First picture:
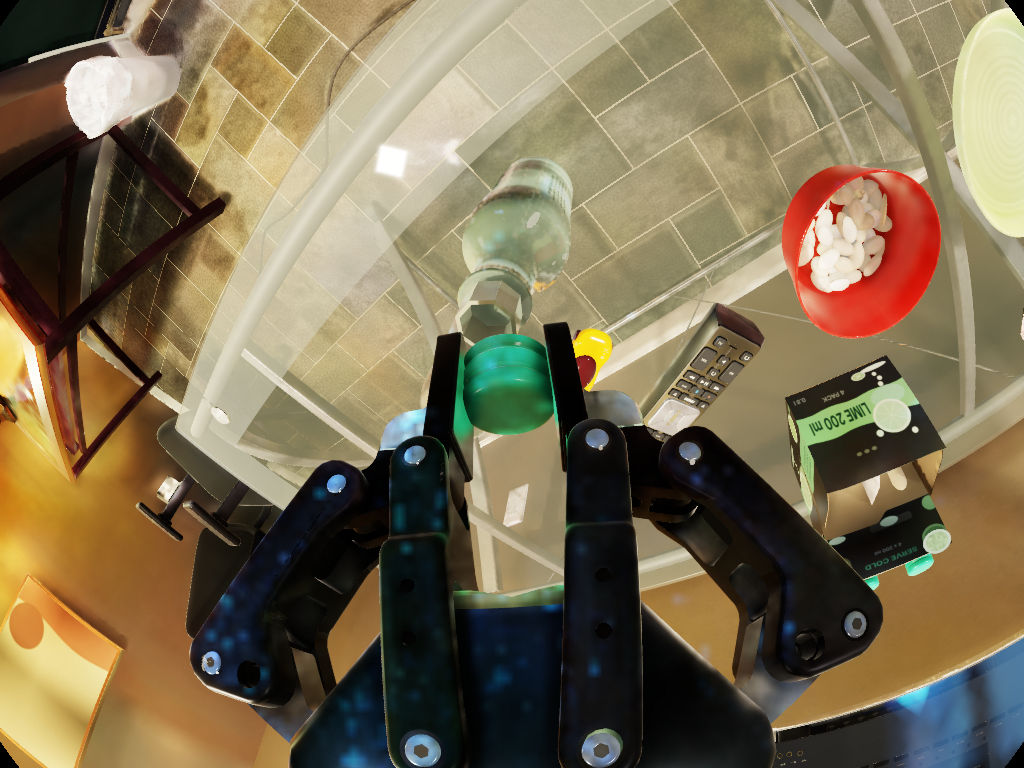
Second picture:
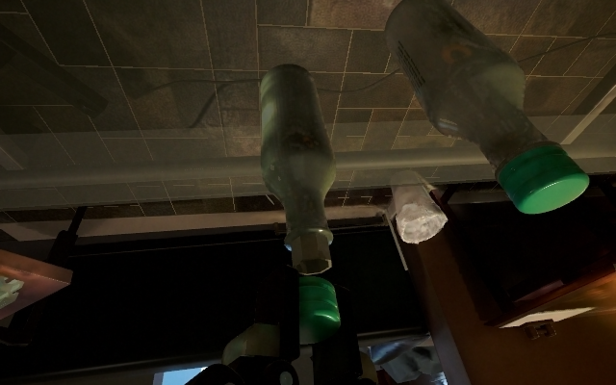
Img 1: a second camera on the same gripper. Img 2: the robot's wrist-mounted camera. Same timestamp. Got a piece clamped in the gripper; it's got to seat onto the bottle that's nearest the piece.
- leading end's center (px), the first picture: (507, 365)
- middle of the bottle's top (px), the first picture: (486, 326)
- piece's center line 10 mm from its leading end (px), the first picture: (508, 391)
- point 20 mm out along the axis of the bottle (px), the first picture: (472, 365)
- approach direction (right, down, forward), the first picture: [0.15, -0.65, 0.74]
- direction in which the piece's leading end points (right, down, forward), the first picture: [-0.04, -0.77, 0.64]
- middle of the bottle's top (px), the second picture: (312, 266)
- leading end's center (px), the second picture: (306, 293)
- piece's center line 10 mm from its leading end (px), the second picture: (308, 314)
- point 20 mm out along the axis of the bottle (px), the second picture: (318, 306)
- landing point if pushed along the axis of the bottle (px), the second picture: (302, 260)
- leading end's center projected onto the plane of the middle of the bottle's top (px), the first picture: (515, 333)
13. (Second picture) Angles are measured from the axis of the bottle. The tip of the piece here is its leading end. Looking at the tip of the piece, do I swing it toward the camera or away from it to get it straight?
Toward
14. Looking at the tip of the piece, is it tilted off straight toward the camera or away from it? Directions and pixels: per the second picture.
Away
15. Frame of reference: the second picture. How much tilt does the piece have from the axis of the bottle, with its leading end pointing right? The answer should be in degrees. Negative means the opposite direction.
0
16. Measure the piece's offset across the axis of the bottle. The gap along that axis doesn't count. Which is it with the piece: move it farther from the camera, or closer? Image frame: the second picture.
Move it farther from the camera, 8 mm.
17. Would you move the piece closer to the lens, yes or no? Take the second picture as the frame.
No
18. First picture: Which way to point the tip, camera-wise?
Away from the camera.
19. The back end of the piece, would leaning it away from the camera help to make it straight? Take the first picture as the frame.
No
